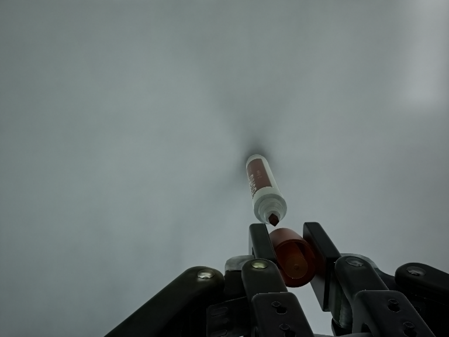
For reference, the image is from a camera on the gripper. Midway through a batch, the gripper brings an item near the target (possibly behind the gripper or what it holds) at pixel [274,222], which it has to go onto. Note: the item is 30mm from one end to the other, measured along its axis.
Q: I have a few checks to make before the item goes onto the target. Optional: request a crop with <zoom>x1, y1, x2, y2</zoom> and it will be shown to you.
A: <zoom>230, 190, 330, 290</zoom>
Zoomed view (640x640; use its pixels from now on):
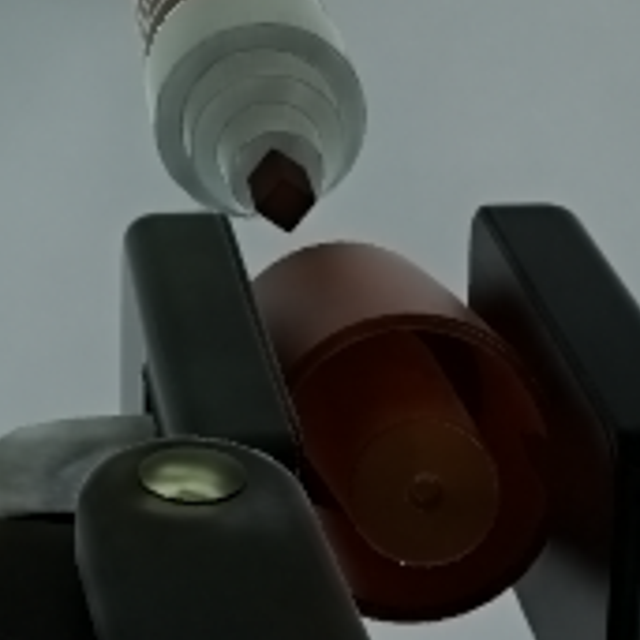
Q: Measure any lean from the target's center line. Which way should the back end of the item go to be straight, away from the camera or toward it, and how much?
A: Away from the camera, 12 degrees.
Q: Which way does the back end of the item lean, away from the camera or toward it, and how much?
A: Toward the camera, 12 degrees.
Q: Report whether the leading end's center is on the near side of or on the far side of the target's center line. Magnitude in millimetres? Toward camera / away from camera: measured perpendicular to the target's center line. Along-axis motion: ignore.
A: 8 mm to the far side
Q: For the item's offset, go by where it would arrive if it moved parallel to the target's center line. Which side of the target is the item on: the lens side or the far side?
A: the far side
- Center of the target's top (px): [286, 206]
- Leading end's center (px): [341, 363]
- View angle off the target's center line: 25°
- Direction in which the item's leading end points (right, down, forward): [-0.01, -0.04, 1.00]
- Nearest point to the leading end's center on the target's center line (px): [304, 266]
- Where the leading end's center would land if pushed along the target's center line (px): [321, 299]
